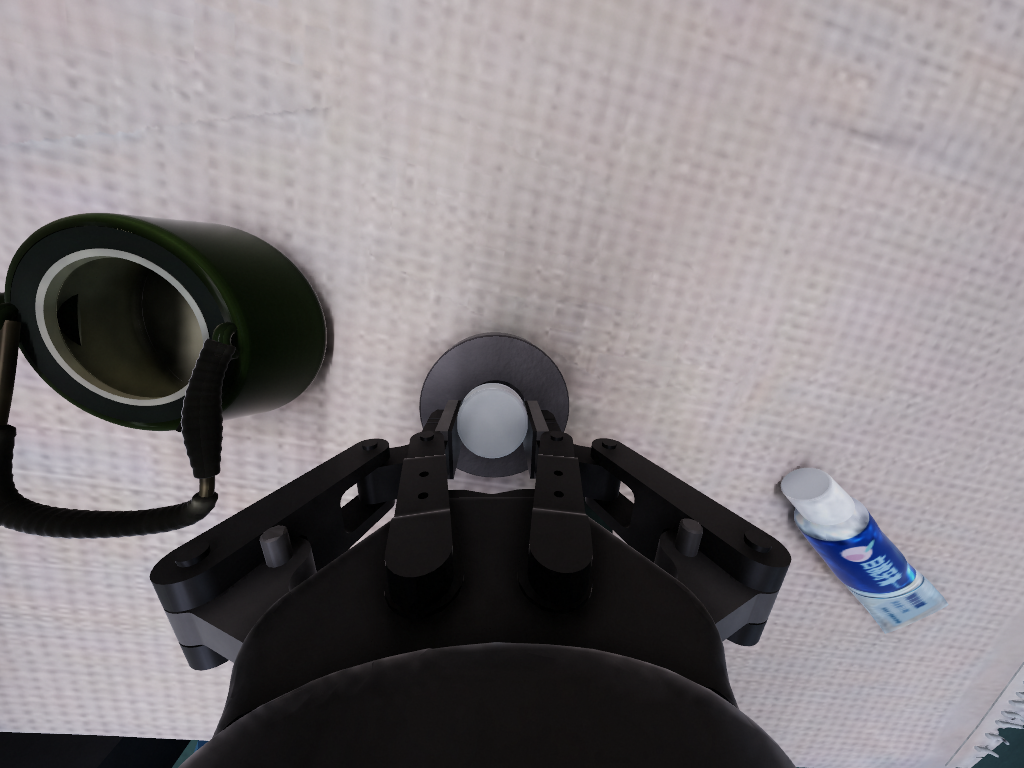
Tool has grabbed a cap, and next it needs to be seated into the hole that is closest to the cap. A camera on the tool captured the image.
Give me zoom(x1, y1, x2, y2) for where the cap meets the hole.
zoom(420, 340, 560, 480)
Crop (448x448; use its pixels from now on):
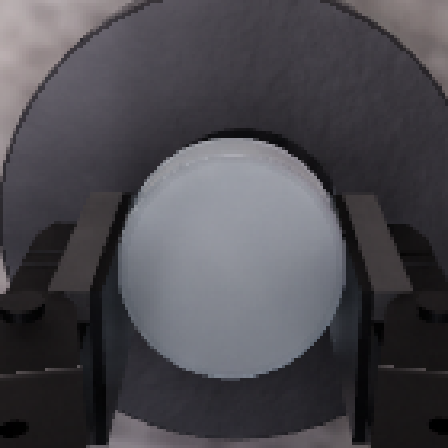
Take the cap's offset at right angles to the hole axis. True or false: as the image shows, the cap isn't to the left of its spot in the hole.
False
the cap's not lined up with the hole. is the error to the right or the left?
to the left
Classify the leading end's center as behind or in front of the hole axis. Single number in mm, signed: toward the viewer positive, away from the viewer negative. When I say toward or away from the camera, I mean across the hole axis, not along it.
2.1
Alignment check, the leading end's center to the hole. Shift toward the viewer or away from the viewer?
away
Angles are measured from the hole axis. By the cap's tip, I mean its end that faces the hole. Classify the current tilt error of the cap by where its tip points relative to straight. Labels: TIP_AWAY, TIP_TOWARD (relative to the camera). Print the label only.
TIP_AWAY
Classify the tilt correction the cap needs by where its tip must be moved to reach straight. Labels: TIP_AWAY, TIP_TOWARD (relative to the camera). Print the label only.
TIP_TOWARD
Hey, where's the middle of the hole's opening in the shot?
(242, 225)
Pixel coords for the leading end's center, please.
(232, 243)
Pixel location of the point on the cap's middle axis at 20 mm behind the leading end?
(232, 265)
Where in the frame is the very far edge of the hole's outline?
(246, 318)
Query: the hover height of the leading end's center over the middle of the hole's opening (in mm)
14.6 mm
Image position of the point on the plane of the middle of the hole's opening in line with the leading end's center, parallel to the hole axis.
(232, 215)
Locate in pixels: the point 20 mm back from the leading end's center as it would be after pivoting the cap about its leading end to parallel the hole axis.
(234, 291)
